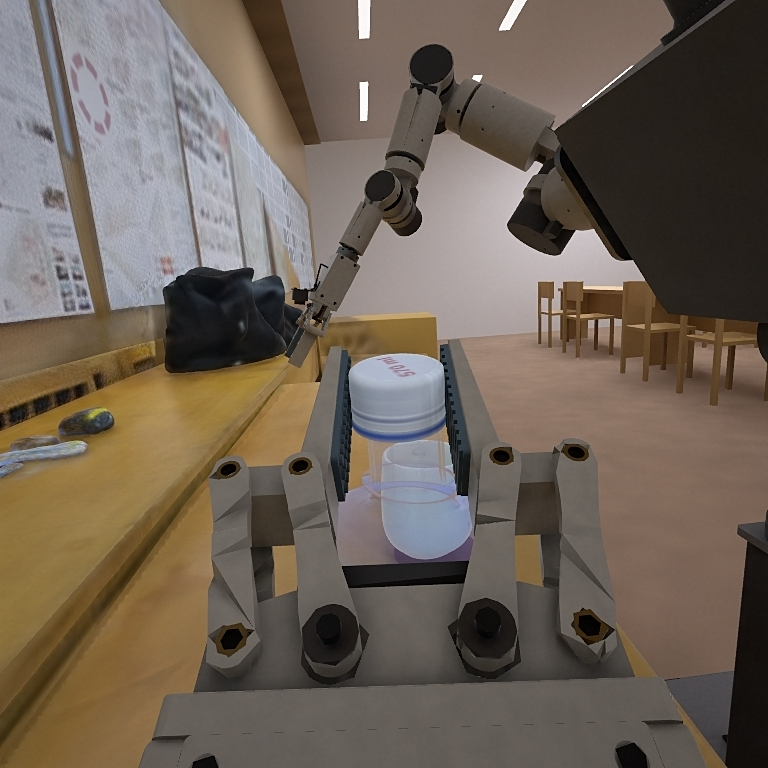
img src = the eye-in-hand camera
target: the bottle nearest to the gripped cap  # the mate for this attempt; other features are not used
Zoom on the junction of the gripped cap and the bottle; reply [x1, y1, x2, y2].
[300, 350, 440, 490]
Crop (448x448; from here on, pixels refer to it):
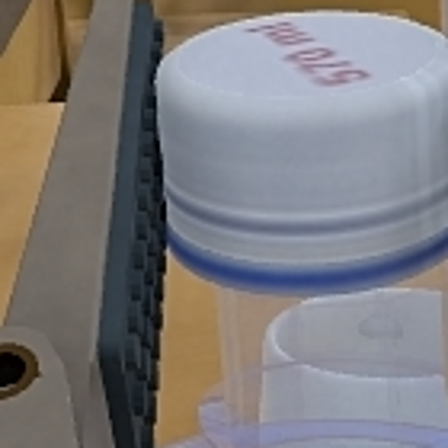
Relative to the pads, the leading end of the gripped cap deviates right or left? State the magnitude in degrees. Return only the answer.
0 degrees
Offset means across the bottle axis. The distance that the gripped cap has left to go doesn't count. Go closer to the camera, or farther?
Closer.
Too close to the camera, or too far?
Too far.
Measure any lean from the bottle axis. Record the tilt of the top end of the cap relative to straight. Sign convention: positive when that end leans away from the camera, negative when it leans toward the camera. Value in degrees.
-8°
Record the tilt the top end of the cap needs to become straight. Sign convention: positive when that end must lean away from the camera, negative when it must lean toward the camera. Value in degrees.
8°
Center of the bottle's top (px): (335, 266)
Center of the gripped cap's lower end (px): (317, 228)
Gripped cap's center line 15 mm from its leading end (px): (309, 103)
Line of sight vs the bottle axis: 72 degrees
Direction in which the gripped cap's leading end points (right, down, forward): [0.07, 0.94, 0.35]
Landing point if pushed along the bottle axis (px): (319, 259)
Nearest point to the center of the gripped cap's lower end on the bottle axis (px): (333, 235)
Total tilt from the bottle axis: 8 degrees
